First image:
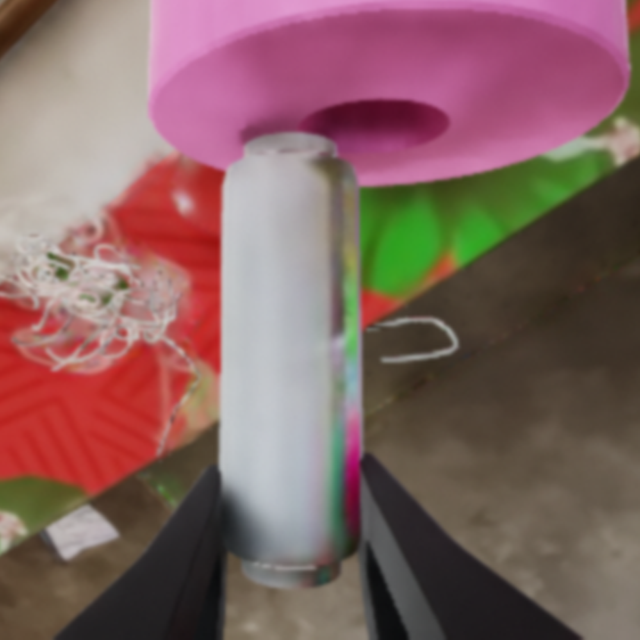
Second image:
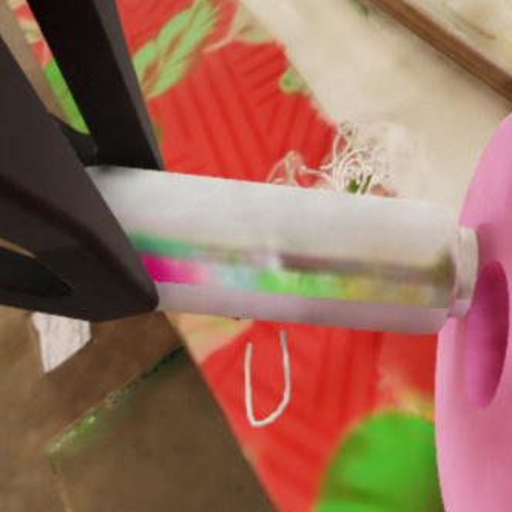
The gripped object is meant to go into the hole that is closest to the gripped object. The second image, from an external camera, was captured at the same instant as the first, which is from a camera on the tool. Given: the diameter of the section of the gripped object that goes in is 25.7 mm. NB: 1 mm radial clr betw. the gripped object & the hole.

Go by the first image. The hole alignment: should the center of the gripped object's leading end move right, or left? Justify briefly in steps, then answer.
Leading end at (290, 148), hole at (371, 129)
Gap along the axis ≈ 2.3 mm
Pushed straight in, it lands at (290, 136)
Its miss has a component of 81.1 px left
Scale that way ≈ 5.35 px/mm
Offset = 81.1 / 5.35 = 15.2 mm
Final answer: right
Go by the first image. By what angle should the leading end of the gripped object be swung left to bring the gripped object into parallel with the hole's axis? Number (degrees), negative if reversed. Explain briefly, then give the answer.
Leading end at (290, 148)
50 mm back along its center line: (291, 415)
If it were straight, that would be at (289, 415)
The difference has a component of 1.5 px right
At about 5.49 px/mm, that's 1.5 / 5.49 = 0.3 mm
Its tail end leans asin(0.3 / 50) = 0° that way
Final answer: 0
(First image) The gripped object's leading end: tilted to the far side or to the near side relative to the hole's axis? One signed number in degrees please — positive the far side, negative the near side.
0
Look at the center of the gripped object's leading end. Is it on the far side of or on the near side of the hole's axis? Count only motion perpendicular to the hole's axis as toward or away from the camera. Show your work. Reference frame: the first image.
The first image: leading end at (290, 148), hole at (371, 129)
The second image: leading end at (465, 273), hole at (485, 335)
Let g be the gap along the axis, d the offset away from the first image's camera, and s the offset to the right in the first image
s ≈ -15.2 mm
In the first image it looks 2.6 mm out along the axis: 0.94 g + 0.34 d + 0.02 s = 2.6
In the second image it looks -11.6 mm across the axis (down is positive): 0.53 d + 0.85 s = -11.6
Solving: g = 2.2 mm, d = 2.5 mm
Final answer: far side
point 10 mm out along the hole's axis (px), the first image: (372, 182)
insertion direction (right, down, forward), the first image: [0.01, -0.99, 0.11]
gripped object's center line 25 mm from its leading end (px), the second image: (338, 260)
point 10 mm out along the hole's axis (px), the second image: (431, 329)
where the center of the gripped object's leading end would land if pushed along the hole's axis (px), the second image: (476, 274)
